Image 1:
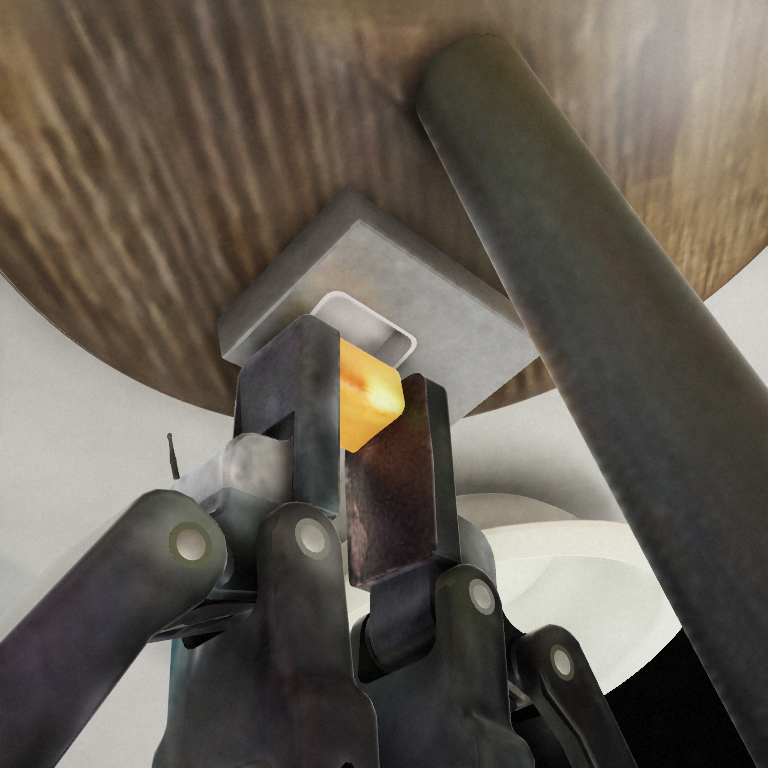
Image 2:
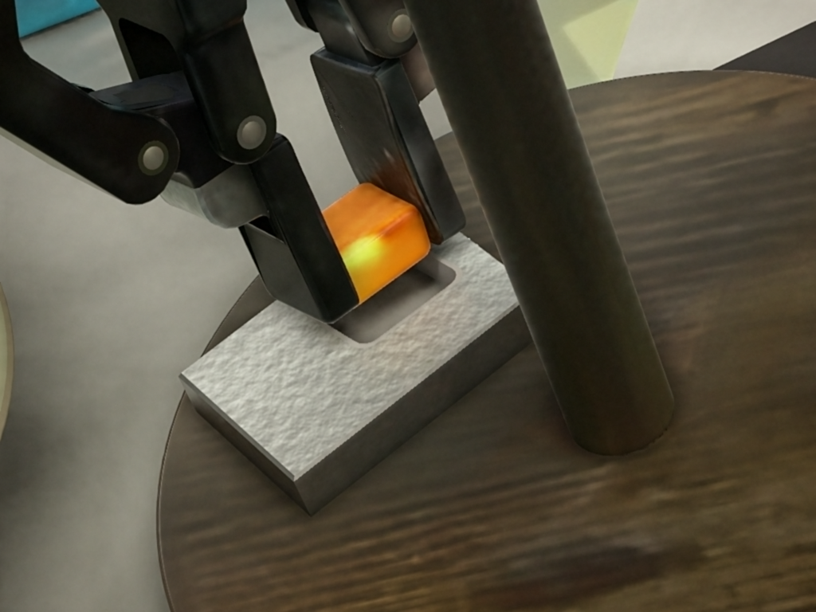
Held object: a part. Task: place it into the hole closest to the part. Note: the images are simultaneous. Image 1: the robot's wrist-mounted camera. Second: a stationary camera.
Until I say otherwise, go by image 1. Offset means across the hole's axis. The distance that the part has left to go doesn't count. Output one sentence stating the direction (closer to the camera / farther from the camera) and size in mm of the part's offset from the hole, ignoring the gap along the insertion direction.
The part is 2 mm farther from the camera.

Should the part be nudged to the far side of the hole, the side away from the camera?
No

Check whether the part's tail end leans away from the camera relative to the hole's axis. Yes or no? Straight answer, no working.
Yes

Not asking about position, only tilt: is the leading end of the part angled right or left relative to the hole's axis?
Right

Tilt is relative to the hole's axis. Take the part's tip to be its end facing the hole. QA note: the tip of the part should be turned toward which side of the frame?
Left
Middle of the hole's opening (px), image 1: (350, 347)
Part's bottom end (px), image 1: (339, 370)
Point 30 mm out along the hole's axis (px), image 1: (387, 470)
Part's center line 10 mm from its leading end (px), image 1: (347, 410)
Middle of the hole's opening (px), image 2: (382, 292)
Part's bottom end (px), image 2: (366, 271)
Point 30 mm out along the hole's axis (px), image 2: (335, 179)
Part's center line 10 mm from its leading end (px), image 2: (349, 232)
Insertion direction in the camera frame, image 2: [0.27, 0.65, 0.70]
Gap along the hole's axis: 3 mm
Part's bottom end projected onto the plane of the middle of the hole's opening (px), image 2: (371, 281)
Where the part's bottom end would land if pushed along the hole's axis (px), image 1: (336, 359)
